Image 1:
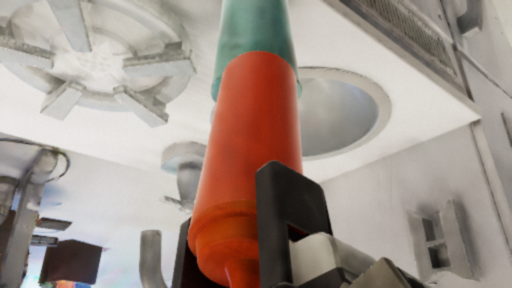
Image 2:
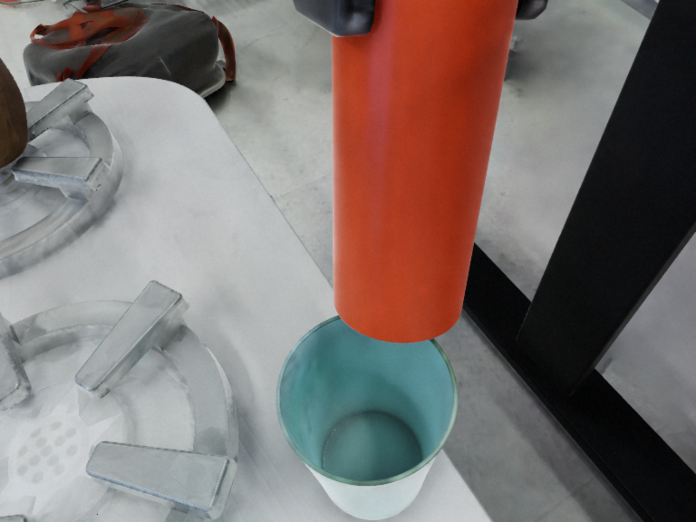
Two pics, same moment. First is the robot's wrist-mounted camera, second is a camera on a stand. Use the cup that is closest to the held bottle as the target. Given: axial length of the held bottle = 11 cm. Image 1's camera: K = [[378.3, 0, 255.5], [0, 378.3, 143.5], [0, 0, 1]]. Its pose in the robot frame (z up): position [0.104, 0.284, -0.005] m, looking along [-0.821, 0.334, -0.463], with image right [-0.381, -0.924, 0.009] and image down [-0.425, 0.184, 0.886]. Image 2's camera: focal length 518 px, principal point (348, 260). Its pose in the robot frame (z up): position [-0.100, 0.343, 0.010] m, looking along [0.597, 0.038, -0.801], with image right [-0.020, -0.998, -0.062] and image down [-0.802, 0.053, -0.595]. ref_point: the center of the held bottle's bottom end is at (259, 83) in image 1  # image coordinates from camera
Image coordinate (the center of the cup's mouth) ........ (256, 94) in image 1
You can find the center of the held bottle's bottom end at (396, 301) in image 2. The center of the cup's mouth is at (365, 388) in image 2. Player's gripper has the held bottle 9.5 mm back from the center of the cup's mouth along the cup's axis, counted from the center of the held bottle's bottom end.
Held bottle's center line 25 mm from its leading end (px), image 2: (403, 219)
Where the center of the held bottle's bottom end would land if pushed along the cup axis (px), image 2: (396, 319)
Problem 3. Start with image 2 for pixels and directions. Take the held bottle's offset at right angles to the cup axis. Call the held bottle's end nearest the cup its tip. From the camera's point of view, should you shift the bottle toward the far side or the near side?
The near side
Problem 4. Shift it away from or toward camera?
Toward
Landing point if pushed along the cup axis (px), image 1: (258, 67)
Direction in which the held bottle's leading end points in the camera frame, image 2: [-0.02, 0.83, 0.55]
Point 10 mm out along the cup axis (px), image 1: (256, 111)
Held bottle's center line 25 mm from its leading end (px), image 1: (256, 118)
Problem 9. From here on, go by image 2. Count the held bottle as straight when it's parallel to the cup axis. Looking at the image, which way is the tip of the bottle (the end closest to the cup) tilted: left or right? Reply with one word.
left
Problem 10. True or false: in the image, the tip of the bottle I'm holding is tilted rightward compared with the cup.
False
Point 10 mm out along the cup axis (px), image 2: (364, 372)
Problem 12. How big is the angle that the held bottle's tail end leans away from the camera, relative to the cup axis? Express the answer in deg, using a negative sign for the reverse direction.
20
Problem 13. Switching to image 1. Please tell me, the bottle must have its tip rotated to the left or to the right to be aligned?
To the left.
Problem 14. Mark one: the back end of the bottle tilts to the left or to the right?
left
